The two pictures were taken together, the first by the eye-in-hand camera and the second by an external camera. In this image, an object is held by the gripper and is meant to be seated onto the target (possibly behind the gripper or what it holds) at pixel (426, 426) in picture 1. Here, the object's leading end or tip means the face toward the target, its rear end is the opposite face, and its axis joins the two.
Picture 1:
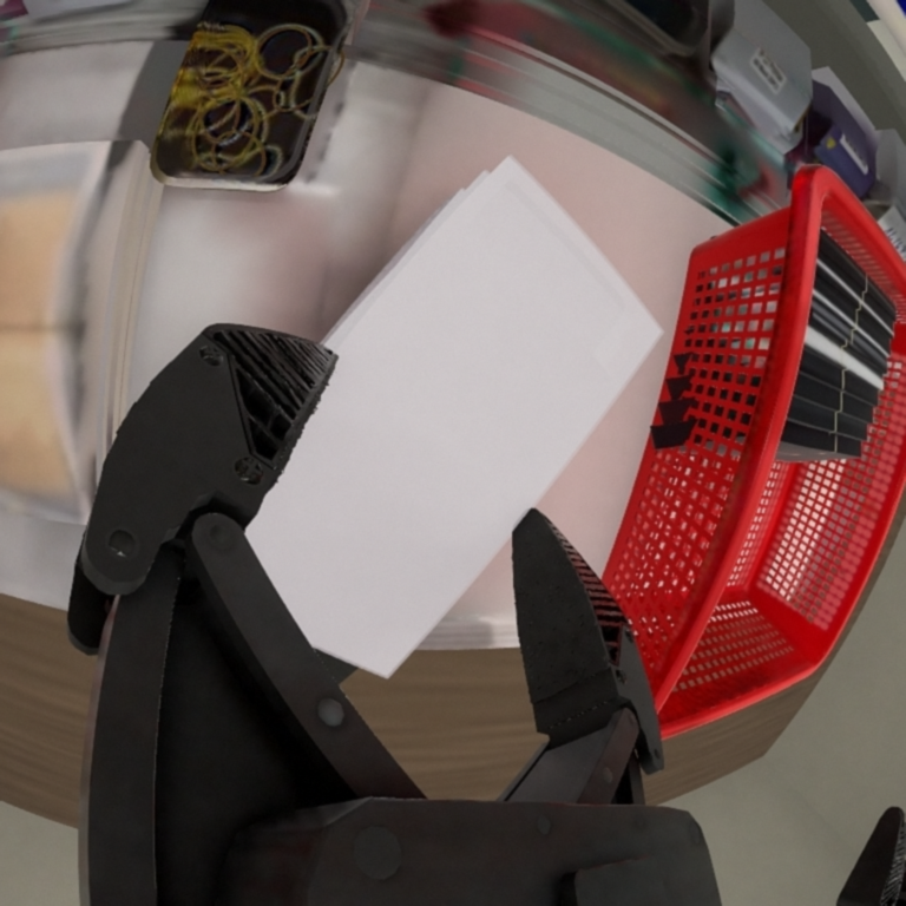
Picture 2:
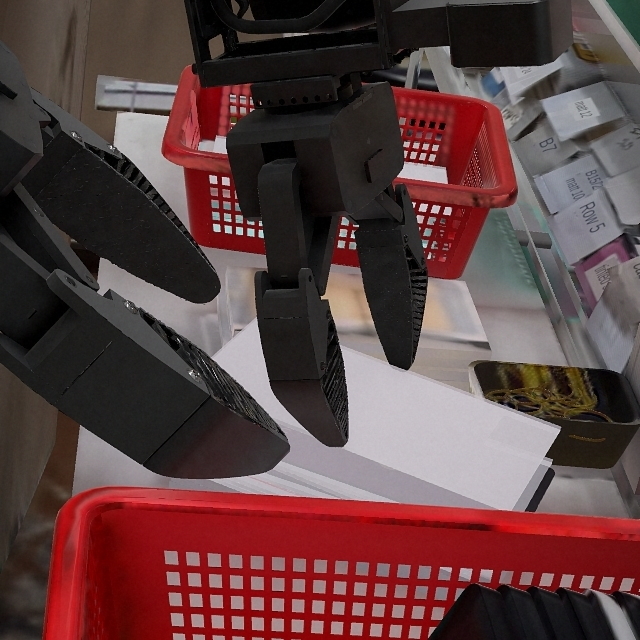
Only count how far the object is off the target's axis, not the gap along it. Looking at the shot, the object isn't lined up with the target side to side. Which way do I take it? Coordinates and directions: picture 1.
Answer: Right
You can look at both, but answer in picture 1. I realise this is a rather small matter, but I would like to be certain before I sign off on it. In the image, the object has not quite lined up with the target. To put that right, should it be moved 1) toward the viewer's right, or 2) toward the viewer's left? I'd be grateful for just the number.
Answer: 1
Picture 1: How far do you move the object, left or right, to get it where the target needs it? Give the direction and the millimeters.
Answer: 1.0 mm right
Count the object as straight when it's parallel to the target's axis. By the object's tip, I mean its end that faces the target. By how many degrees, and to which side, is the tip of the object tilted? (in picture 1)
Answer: 1.7° to the left
